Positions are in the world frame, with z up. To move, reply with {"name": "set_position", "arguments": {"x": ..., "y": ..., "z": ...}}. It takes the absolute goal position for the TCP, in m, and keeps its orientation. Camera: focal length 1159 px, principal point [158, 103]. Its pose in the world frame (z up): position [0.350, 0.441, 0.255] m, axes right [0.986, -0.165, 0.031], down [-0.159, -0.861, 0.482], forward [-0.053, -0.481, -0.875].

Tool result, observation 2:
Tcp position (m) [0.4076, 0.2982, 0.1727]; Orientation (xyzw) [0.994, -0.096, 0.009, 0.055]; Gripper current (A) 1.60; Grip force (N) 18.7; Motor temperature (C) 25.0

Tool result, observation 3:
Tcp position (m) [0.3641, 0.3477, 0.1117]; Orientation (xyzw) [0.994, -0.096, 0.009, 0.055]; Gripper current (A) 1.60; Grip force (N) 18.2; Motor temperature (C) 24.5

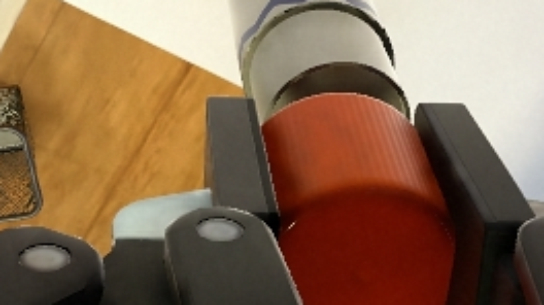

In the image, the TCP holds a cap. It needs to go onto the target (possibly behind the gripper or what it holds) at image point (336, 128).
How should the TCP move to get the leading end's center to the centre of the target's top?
{"name": "set_position", "arguments": {"x": 0.3672, "y": 0.3454, "z": 0.0955}}
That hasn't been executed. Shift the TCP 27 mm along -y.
{"name": "set_position", "arguments": {"x": 0.3641, "y": 0.3207, "z": 0.1117}}
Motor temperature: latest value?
24.5 C
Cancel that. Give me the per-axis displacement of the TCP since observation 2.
[-0.0435, 0.0495, -0.0610]
